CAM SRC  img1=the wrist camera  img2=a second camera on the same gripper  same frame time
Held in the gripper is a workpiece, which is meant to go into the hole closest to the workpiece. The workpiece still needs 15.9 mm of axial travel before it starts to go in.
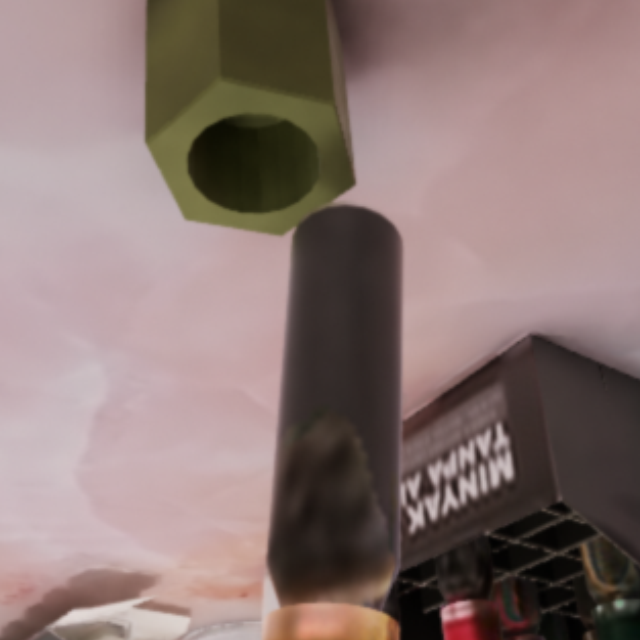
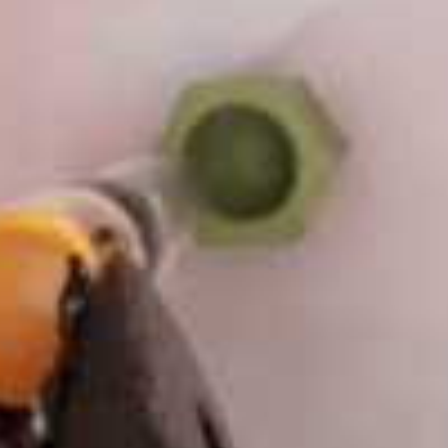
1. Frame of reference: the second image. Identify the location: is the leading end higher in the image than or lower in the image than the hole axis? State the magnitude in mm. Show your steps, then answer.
Leading end at (150, 206), hole at (238, 162)
Gap along the axis ≈ 15.9 mm
Pushed straight in, it lands at (174, 196)
Its miss has a component of 35.7 px toward the bottom of the picture
Scale that way ≈ 5.83 px/mm
Offset = 35.7 / 5.83 = 6.1 mm
Answer: 6.1 mm lower
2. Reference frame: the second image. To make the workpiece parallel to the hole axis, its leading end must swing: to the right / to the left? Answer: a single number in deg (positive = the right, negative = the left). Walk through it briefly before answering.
Leading end at (150, 206)
50 mm back along its center line: (90, 249)
If it were straight, that would be at (43, 254)
The difference has a component of 46.6 px to the right
At about 7.84 px/mm, that's 46.6 / 7.84 = 5.9 mm
Its rear end leans asin(5.9 / 50) = 7° that way, so its leading end points to the left
Answer: 7
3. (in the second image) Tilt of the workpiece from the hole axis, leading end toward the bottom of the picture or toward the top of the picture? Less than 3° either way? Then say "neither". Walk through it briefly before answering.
Leading end at (150, 206)
50 mm back along its center line: (90, 249)
If it were straight, that would be at (43, 254)
The difference has a component of 6.8 px toward the top of the picture
At about 8.58 px/mm, that's 6.8 / 8.58 = 0.8 mm
Its rear end leans asin(0.8 / 50) = 1° that way, so its leading end points toward the bottom of the picture
Answer: neither
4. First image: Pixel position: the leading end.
(347, 239)
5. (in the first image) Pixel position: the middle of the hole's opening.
(254, 166)
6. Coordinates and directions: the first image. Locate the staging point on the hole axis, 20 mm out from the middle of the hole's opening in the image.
(259, 273)
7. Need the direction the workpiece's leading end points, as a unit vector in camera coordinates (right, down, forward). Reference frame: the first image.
[0.04, -0.91, 0.42]
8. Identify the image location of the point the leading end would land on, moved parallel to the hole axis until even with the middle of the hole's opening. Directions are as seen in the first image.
(339, 156)
